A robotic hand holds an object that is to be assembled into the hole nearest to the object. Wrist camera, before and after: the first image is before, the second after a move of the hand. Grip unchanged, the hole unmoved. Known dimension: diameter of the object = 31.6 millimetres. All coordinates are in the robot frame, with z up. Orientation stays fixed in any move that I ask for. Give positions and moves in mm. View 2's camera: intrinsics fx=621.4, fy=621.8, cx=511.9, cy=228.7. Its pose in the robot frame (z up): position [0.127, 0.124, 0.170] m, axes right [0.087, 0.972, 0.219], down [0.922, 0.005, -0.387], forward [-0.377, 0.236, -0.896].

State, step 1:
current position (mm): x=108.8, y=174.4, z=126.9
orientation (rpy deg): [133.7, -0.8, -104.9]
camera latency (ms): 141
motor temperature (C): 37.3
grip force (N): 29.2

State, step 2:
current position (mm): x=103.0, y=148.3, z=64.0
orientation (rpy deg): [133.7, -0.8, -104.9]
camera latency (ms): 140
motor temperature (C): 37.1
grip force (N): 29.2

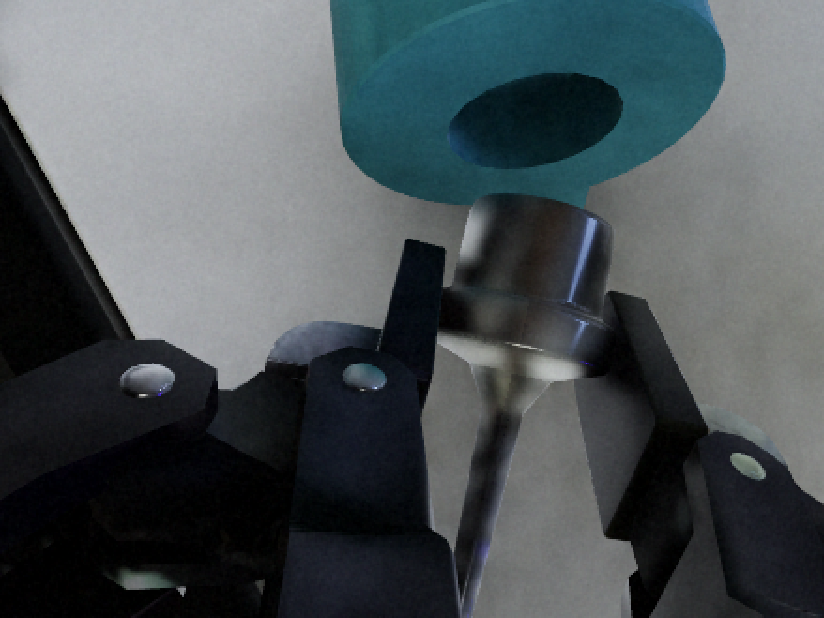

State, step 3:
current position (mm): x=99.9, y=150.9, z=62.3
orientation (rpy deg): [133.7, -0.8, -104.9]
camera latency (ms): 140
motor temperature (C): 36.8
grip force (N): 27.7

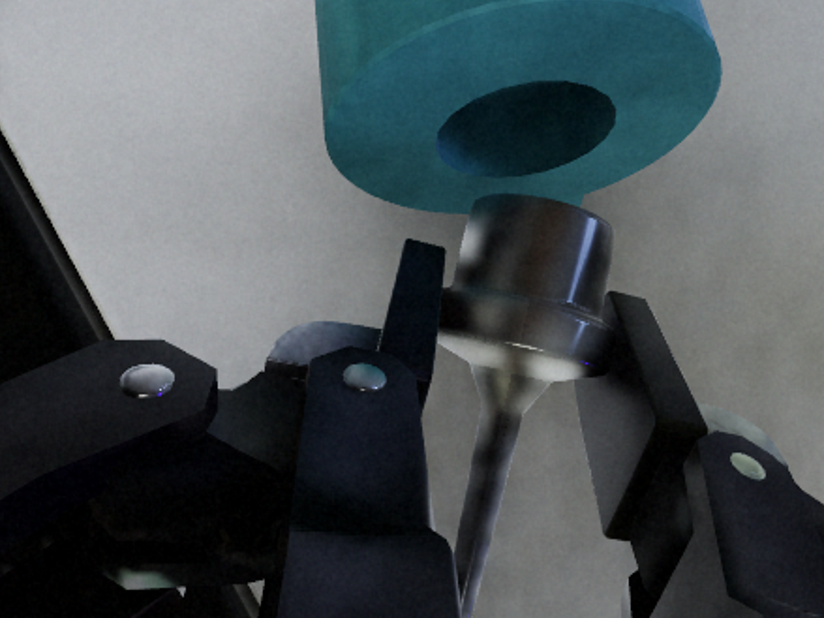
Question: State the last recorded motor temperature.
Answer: 36.8 C
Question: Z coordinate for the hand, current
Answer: 62.3
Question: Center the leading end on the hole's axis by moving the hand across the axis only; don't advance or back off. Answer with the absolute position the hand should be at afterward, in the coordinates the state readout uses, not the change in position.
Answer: x=99.8, y=151.6, z=59.6
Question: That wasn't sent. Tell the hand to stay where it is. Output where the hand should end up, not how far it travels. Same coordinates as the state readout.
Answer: x=99.9, y=150.9, z=62.3
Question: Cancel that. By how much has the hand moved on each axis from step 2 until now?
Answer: x=-3.1, y=2.6, z=-1.7
